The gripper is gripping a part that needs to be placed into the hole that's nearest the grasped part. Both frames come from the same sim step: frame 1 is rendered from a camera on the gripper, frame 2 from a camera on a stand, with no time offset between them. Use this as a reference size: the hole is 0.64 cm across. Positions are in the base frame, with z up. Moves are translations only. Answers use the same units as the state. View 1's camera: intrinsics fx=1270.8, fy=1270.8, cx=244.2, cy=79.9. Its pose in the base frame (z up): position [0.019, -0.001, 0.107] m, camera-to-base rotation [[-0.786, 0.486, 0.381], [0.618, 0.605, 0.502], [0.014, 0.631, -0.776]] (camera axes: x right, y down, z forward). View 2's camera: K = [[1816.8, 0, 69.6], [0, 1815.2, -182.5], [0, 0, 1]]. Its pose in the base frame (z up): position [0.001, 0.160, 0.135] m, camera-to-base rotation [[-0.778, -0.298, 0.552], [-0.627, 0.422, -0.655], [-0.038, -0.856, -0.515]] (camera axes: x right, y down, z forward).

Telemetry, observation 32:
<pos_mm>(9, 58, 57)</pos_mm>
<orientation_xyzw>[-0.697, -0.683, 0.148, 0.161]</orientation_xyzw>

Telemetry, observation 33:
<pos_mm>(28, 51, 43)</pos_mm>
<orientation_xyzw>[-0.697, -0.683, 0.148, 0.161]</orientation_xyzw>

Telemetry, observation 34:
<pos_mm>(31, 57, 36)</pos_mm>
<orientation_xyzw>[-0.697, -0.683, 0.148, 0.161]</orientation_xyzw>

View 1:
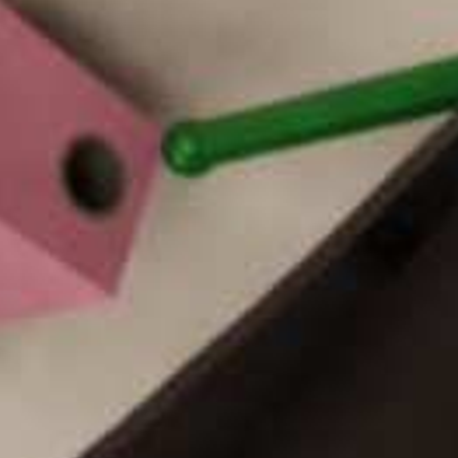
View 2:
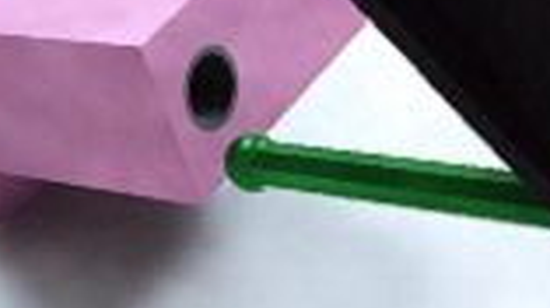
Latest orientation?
[-0.697, -0.683, 0.148, 0.161]
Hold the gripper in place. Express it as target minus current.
(0, 0, 0)
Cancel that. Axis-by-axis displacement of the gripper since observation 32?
(22, -1, -21)
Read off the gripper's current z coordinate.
36 mm
